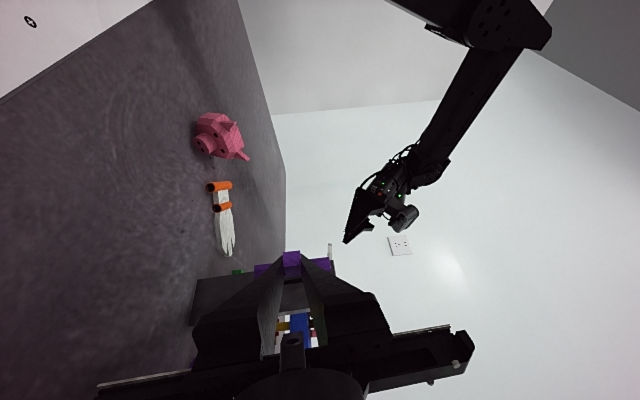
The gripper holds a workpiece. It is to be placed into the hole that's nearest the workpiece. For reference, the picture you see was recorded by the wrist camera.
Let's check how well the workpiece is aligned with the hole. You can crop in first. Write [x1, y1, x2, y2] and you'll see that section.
[240, 220, 370, 350]
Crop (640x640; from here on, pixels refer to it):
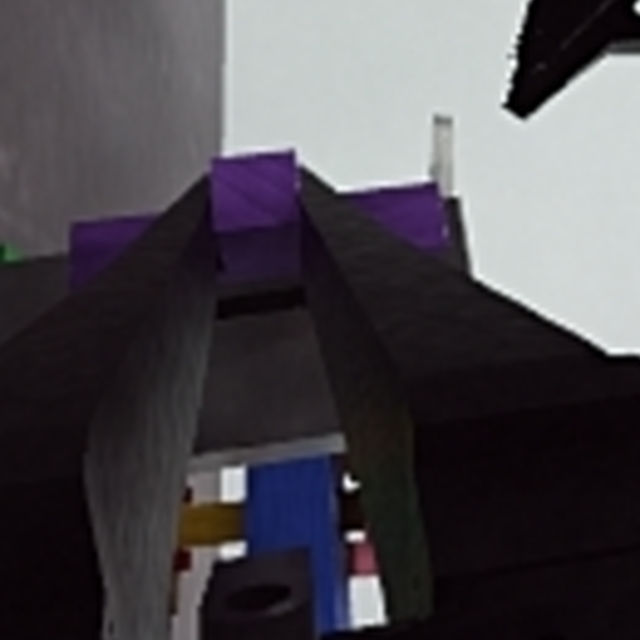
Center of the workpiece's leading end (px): [269, 294]
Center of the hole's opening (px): [242, 295]
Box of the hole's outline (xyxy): [103, 254, 382, 337]
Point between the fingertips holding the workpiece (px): [254, 183]
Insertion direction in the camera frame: [0.05, 0.55, 0.83]
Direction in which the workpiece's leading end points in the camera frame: [-0.08, 0.54, 0.83]
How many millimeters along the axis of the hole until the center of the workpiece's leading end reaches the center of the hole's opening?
Hard to tell at this size: about 4 to 30 mm. A closer look would settle it.
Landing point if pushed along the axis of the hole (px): [275, 301]
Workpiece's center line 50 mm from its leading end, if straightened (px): [228, 236]
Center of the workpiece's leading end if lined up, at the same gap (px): [236, 287]
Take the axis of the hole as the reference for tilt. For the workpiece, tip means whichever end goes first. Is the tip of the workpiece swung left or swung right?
It's swung left.
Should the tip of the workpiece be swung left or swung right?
It should be swung right.
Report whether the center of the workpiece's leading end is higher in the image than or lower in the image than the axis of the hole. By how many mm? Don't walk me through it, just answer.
Lower, 1.5 mm
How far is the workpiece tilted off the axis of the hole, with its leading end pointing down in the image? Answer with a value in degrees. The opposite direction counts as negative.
-0.2
